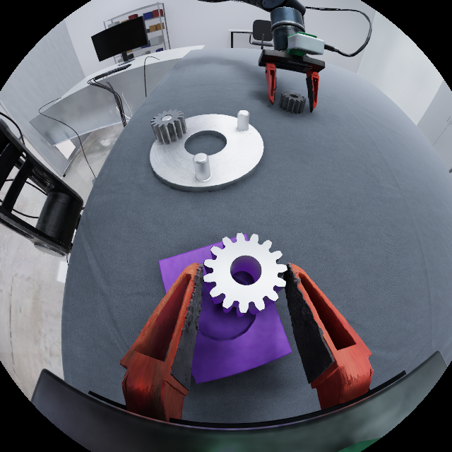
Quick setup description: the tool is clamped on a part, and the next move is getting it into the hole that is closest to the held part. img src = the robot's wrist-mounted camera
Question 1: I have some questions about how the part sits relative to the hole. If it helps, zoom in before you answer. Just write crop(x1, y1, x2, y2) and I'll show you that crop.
crop(160, 190, 330, 360)
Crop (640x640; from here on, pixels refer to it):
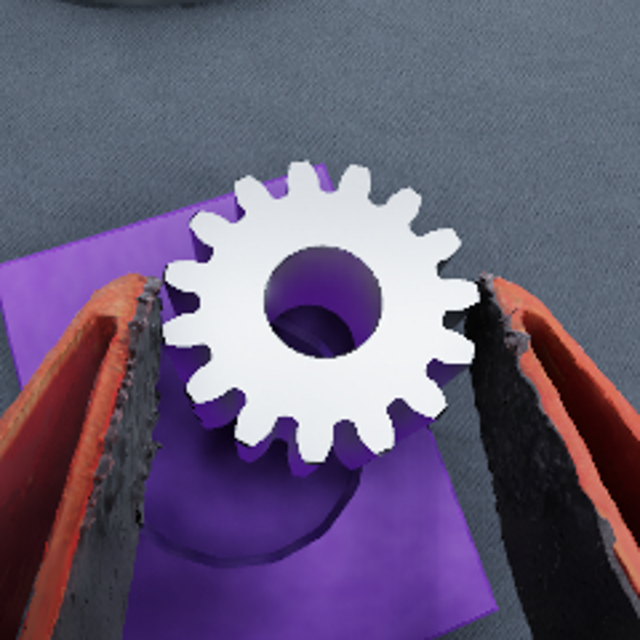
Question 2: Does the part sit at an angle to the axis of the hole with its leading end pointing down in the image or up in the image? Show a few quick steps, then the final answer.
Leading end at [308, 348]
20 mm back along its center line: [319, 313]
If it were straight, that would be at [319, 330]
The difference has a component of 16.9 px up in the image
At about 7.18 px/mm, that's 16.9 / 7.18 = 2.4 mm
Its back end leans asin(2.4 / 20) = 7° that way, so its leading end points down in the image
So: down
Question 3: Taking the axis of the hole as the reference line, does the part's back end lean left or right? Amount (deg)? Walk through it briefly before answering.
Leading end at [308, 348]
20 mm back along its center line: [319, 313]
If it were straight, that would be at [319, 330]
The difference has a component of 0.6 px right
At about 7.36 px/mm, that's 0.6 / 7.36 = 0.1 mm
Its back end leans asin(0.1 / 20) = 0° that way
So: 0°
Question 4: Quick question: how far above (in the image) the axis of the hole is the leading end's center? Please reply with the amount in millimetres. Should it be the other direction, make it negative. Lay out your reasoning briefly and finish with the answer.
Leading end at [308, 348], hole at [231, 438]
Gap along the axis ≈ 6.2 mm
Pushed straight in, it lands at [306, 353]
Its miss has a component of 85.1 px up in the image
Scale that way ≈ 5.74 px/mm
Offset = 85.1 / 5.74 = 14.8 mm
So: 14.8
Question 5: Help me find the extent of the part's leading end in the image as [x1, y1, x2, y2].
[180, 232, 435, 476]
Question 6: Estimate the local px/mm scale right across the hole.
6.0
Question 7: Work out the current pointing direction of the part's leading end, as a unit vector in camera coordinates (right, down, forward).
[0.01, 0.53, 0.85]
